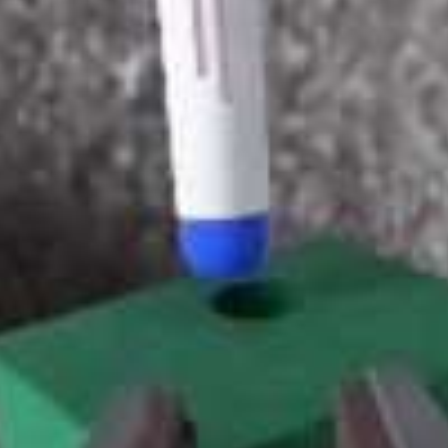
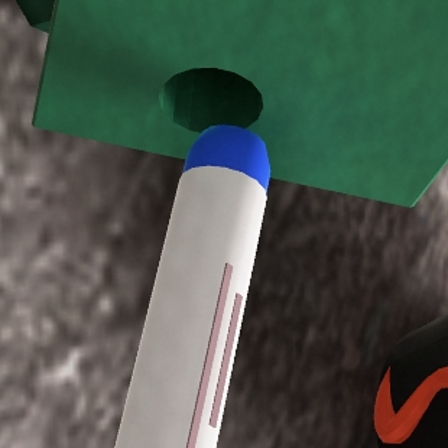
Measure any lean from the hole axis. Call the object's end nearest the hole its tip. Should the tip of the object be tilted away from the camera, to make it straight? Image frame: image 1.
Yes
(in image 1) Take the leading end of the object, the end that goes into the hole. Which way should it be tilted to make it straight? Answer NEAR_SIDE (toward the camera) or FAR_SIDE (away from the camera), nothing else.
FAR_SIDE
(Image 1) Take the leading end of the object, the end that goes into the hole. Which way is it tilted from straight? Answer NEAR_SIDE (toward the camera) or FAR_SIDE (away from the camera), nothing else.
NEAR_SIDE
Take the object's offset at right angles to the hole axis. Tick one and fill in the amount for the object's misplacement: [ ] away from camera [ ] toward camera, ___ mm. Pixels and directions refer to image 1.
Toward camera, 1.0 mm
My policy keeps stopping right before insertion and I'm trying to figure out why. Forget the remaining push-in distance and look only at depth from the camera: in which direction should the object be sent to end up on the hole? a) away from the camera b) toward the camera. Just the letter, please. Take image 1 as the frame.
a
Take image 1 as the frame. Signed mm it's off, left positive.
4.0 mm
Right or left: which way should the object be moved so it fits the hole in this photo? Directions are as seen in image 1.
right
